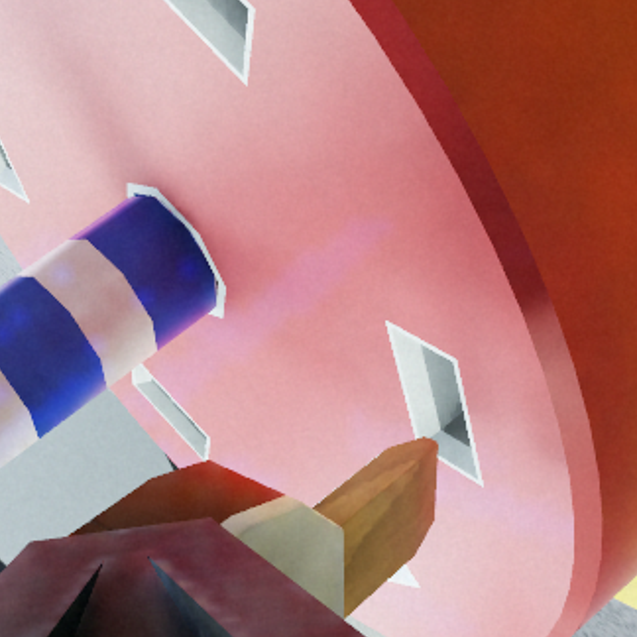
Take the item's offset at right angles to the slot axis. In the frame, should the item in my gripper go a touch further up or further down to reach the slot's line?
up
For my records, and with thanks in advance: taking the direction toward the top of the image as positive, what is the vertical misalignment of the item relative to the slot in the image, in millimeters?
-4.1 mm
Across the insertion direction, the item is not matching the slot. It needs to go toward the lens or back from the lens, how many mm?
Back from the lens, 4.4 mm.
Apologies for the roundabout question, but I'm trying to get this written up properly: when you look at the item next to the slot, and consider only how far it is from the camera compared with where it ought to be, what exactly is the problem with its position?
It's too close to the camera
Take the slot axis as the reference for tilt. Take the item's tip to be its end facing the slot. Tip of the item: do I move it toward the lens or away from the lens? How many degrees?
Toward the lens, 20°
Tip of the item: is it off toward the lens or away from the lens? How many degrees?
Away from the lens, 20°
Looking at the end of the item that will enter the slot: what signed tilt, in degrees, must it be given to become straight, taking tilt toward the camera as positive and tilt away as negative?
20°
